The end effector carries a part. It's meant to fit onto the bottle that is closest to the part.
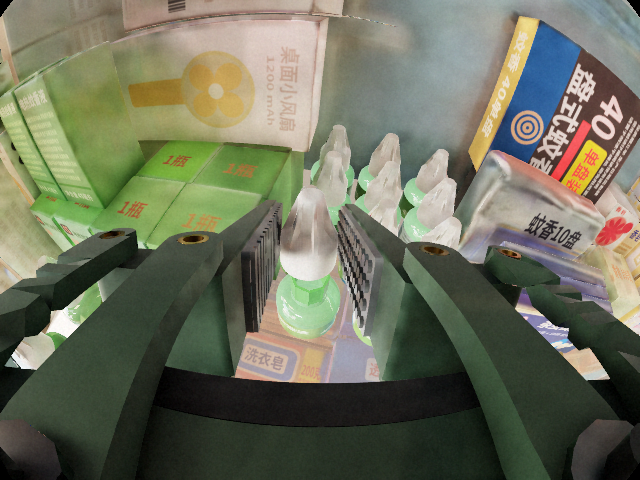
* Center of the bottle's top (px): (310, 275)
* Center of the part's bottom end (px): (308, 257)
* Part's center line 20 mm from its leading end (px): (309, 229)
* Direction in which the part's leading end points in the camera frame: [-0.07, 0.66, 0.74]
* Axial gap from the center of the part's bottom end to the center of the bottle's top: 16.5 mm
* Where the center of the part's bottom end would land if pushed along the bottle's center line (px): (306, 274)
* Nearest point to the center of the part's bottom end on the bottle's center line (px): (312, 258)
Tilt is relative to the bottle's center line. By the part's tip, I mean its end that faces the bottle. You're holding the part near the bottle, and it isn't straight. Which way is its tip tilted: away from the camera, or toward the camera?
toward
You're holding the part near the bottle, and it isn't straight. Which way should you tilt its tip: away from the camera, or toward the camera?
away
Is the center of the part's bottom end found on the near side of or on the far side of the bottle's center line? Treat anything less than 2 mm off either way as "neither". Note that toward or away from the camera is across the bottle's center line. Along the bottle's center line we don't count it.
neither
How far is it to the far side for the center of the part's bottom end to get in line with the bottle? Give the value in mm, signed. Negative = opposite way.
0.0
